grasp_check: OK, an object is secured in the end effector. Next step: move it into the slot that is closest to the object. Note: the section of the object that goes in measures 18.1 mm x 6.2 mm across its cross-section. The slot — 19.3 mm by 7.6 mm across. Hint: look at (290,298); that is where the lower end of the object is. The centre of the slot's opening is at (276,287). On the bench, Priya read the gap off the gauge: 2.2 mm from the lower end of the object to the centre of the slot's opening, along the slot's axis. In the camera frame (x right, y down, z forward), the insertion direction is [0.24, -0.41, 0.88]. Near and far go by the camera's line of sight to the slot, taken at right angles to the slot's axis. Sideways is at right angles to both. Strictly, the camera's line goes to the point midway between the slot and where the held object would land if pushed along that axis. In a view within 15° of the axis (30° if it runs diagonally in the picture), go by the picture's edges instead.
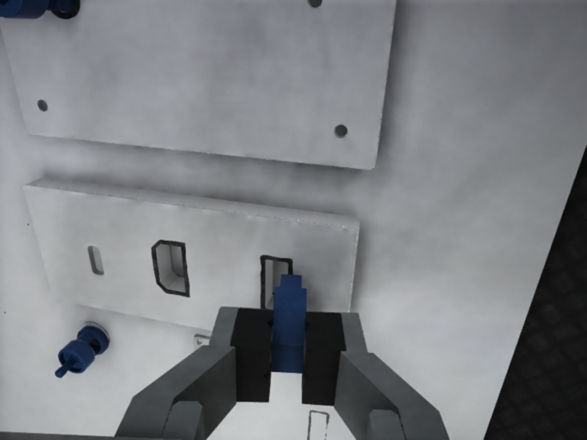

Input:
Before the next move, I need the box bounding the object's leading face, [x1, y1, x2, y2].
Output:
[279, 273, 301, 322]
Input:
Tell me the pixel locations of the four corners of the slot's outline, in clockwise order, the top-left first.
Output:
(265,259), (288,262), (286,313), (264,309)
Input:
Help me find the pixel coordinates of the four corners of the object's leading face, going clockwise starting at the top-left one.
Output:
(281,273), (301,275), (298,322), (279,321)
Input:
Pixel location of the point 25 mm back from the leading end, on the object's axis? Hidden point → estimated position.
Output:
(287,357)
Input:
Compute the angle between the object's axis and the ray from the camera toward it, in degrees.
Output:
36°
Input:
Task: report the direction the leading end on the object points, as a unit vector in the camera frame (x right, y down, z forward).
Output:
[0.02, -0.43, 0.90]
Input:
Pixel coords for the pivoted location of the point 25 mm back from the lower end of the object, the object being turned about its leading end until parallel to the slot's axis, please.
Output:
(266,355)
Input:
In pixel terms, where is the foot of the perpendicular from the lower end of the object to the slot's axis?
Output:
(274,290)
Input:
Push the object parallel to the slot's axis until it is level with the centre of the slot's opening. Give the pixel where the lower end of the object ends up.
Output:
(291,294)
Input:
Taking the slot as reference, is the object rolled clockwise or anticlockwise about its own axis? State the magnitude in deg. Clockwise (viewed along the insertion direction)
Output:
0°
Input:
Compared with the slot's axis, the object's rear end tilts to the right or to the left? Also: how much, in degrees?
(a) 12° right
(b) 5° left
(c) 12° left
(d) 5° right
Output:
a
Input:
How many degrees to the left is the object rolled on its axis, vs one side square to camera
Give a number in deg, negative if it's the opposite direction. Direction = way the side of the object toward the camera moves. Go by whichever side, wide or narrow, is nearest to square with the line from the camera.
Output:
0
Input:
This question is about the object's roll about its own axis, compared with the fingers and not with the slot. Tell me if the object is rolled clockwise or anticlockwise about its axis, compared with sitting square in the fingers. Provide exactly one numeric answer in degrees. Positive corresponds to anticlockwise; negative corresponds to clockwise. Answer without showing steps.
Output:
0
